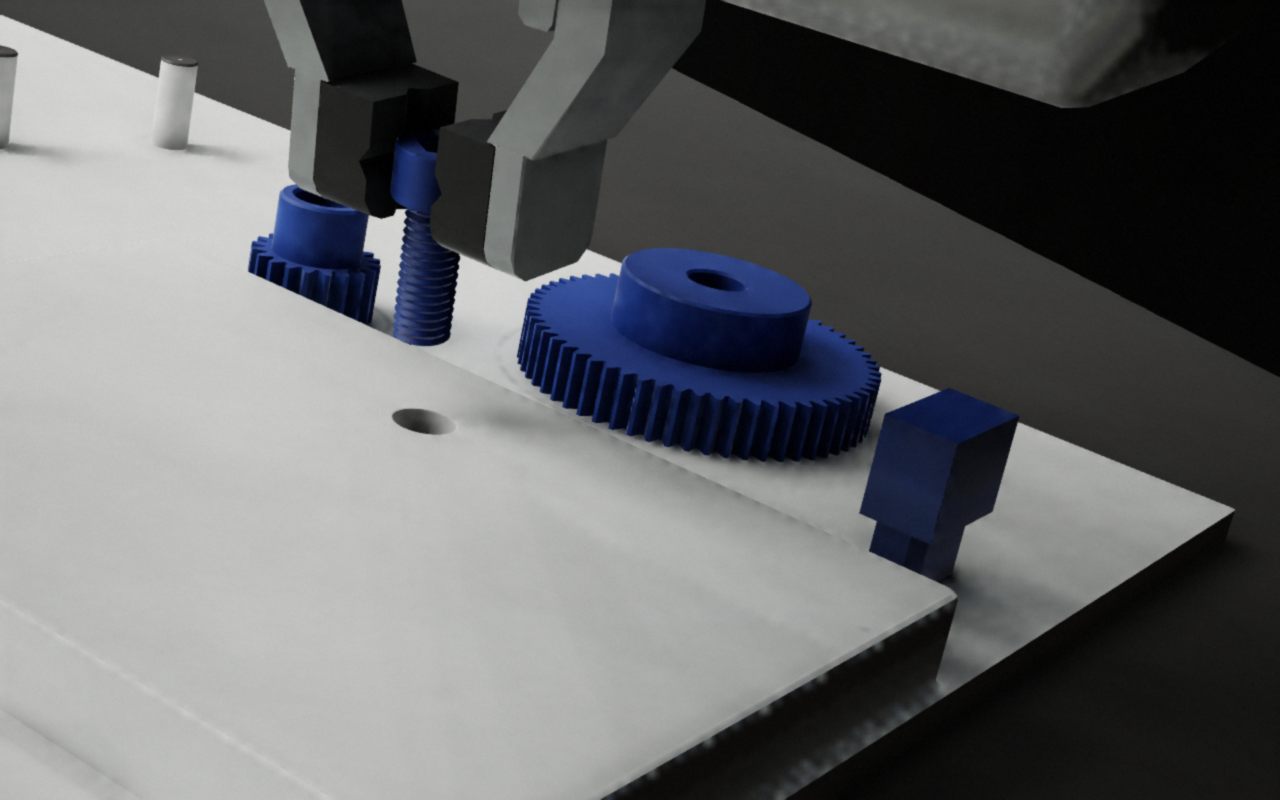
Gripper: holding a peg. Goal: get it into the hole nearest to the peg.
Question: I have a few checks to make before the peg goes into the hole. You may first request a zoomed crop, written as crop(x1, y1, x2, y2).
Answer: crop(230, 150, 590, 510)
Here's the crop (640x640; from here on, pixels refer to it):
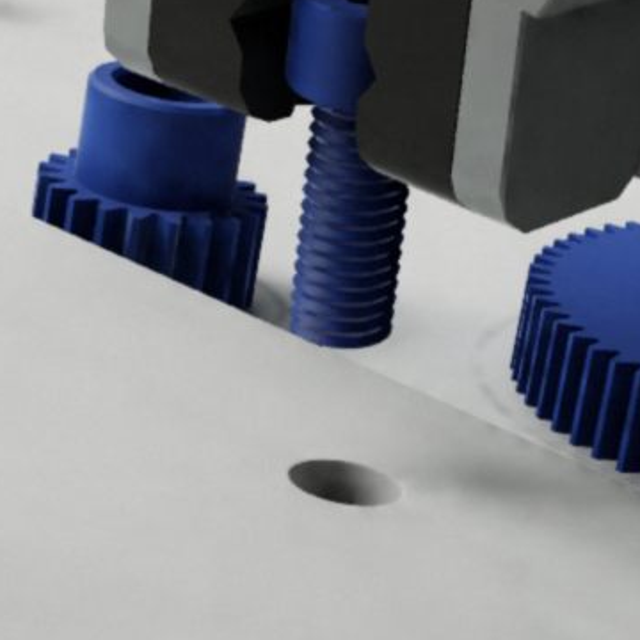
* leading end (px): [339, 327]
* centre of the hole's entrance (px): [346, 481]
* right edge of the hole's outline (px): [403, 491]
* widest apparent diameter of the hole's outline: 114 px
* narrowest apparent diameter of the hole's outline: 41 px
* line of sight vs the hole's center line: 69 degrees
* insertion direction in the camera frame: [-0.20, 0.92, 0.34]
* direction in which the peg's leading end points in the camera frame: [-0.15, 0.89, 0.43]
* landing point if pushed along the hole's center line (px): [317, 454]
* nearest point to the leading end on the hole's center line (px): [369, 352]

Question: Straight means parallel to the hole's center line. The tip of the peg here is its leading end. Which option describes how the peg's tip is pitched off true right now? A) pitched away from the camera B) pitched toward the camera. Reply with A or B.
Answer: A

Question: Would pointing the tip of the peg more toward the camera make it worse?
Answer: No

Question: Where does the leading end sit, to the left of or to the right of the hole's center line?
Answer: left

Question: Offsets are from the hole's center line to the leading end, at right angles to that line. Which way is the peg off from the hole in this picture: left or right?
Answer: left

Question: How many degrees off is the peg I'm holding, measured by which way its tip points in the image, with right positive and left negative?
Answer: 3°

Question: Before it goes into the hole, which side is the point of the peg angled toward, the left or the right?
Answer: It's angled toward the right.

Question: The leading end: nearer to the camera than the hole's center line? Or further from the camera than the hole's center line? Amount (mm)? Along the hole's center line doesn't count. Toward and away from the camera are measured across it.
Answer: further, 5 mm

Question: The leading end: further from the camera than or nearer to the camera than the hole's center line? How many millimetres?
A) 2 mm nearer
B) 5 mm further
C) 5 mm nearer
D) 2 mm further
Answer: B
